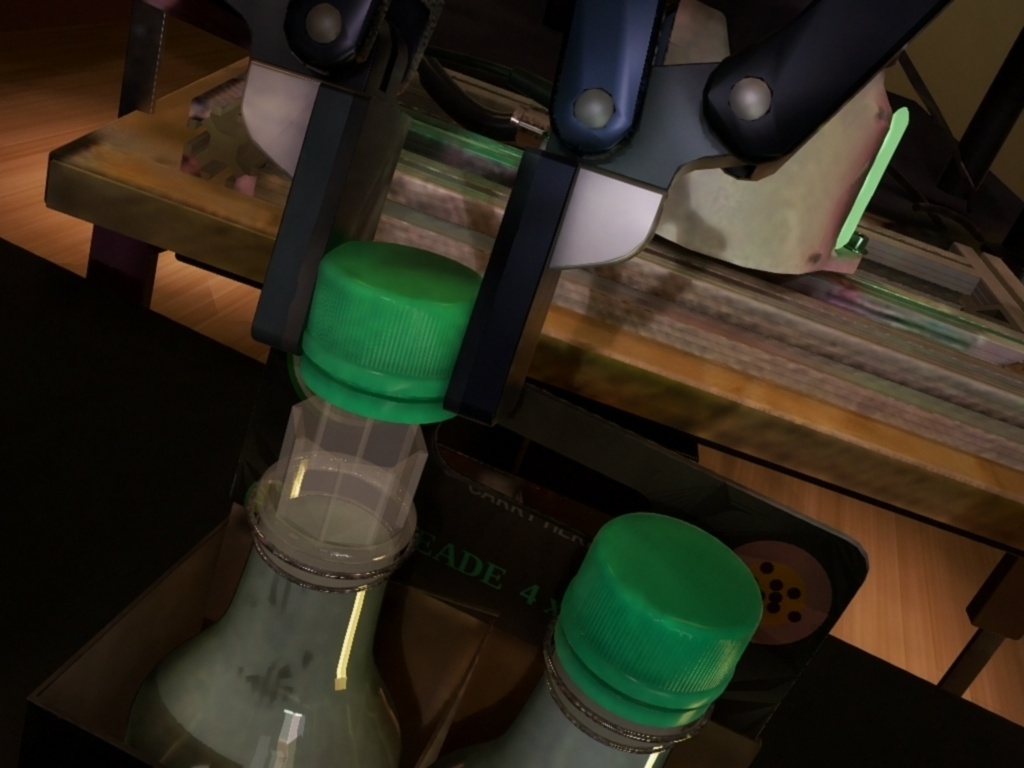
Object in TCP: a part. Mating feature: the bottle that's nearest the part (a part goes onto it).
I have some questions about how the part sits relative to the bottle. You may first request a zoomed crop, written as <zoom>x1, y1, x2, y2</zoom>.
<zoom>230, 230, 530, 530</zoom>
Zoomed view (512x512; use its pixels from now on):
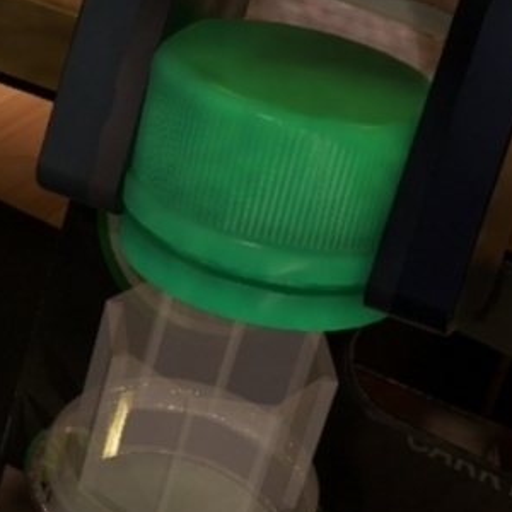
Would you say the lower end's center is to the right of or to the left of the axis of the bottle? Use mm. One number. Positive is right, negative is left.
1.4
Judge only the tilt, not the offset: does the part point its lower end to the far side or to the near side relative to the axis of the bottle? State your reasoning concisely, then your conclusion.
If it were straight, the part would be seen about 60° from end-on
It's seen about 66° from end-on
Its upper end leans 66 - 60 = 6° to the far side, so its lower end points to the near side
Answer: Near side
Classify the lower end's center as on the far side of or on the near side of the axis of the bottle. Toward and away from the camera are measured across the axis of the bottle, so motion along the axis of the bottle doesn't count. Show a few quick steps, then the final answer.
Lower end at [263, 262], bottle at [222, 341]
Gap along the axis ≈ 6.4 mm
Pushed straight on, it lands at [245, 322]
Its miss has a component of 24.7 px to the far side
Scale that way ≈ 6.22 px/mm
Offset = 24.7 / 6.22 = 4.0 mm
Answer: Far side
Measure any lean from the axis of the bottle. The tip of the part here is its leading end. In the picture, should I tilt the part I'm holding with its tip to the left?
Yes
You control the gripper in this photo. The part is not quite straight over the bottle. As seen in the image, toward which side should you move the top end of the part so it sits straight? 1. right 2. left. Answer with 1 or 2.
1
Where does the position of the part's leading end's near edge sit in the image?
[244, 323]
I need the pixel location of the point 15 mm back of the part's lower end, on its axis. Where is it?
[299, 102]
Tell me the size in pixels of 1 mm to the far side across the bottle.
6.4
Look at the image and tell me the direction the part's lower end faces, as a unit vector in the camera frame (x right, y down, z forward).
[-0.25, 0.89, 0.38]
